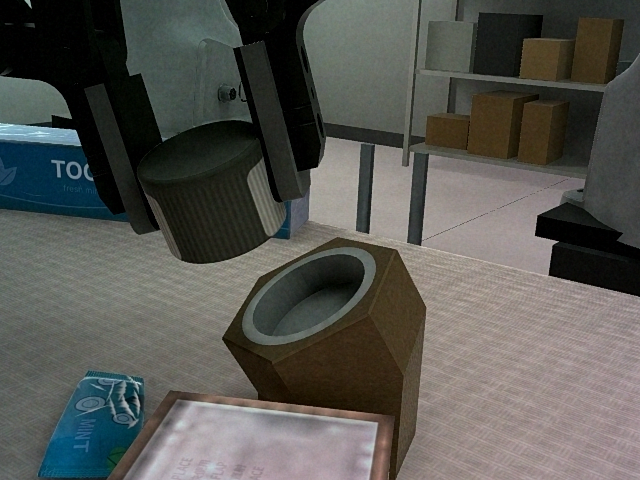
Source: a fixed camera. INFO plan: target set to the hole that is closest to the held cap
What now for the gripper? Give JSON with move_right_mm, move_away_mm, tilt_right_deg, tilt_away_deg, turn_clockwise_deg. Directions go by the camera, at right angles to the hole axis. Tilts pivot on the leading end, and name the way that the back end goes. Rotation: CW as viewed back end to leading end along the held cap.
{"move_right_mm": 9.2, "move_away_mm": 12.0, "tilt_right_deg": -10, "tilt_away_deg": 7, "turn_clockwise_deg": 0}
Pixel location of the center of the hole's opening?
(307, 293)
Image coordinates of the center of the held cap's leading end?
(228, 229)
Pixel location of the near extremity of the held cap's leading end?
(242, 256)
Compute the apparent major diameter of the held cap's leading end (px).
123 px
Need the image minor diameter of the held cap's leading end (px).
57 px
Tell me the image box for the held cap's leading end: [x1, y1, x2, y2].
[170, 196, 287, 265]
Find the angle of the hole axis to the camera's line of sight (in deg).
62°
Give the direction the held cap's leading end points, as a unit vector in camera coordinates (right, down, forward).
[0.26, 0.82, 0.51]
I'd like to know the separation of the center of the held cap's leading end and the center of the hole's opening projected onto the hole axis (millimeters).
34 mm
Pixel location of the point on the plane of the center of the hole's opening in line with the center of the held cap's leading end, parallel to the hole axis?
(290, 328)
